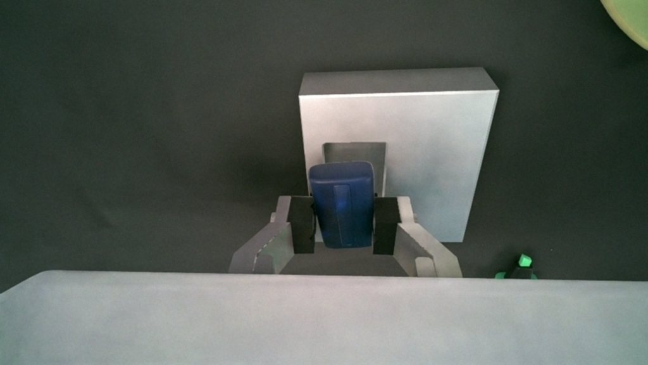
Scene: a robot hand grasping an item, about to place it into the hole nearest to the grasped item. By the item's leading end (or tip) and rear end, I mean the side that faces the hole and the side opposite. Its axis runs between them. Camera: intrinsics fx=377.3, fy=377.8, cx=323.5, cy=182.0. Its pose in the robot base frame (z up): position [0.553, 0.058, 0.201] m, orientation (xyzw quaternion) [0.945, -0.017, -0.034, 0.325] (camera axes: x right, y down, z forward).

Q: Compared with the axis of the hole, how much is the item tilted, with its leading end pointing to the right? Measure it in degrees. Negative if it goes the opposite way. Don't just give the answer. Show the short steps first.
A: Leading end at (344, 197)
10 mm back along its center line: (344, 213)
If it were straight, that would be at (344, 213)
The difference has a component of 0.0 px to the left
At about 2.48 px/mm, that's 0.0 / 2.48 = 0.0 mm
Its rear end leans asin(0.0 / 10) = 0° that way
Answer: 0
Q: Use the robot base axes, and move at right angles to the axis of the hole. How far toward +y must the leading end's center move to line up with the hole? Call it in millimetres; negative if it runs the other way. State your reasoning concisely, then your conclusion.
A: Move to the right ≈ 4.5 mm, along [1.00, -0.01, 0.00]
Move away from the viewer ≈ -4.0 mm, along [-0.01, -1.00, 0.00]
y: 4.5 × -0.01 + -4.0 × -1.0 = 4.0 mm
Answer: 4.0
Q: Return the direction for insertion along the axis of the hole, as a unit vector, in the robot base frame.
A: [0.00, 0.00, -1.00]
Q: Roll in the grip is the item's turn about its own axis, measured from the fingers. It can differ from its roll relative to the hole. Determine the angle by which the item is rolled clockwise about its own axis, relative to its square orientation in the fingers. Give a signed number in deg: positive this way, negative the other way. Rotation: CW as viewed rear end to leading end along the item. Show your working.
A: Across its leading end, its midline runs from (317, 198) to (371, 195)
Square in the fingers, that would run from (317, 196) to (371, 197)
So it's rolled about 6° anticlockwise
Answer: -6
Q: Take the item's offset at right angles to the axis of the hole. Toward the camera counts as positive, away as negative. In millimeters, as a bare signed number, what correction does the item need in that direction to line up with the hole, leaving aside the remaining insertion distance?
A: 4.0
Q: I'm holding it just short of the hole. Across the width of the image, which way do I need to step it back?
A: To the right.
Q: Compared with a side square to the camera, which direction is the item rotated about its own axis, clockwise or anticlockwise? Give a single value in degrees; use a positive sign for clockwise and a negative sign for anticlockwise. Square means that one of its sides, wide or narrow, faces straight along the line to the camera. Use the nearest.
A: -6
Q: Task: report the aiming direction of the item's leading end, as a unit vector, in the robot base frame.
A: [0.00, -0.01, -1.00]
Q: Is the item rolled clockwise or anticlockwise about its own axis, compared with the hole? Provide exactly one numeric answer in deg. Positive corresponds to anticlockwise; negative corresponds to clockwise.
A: 4
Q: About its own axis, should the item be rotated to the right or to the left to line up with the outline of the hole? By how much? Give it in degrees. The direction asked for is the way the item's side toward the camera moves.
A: Right, 4°
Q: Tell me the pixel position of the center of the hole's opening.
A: (354, 181)
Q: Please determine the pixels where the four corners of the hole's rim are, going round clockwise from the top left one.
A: (321, 142), (388, 141), (384, 215), (326, 215)
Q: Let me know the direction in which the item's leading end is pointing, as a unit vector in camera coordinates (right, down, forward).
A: [0.05, -0.61, 0.79]
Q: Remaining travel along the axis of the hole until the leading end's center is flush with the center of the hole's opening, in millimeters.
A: 5.4 mm
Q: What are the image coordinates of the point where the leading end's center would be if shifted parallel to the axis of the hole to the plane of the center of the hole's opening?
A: (344, 189)
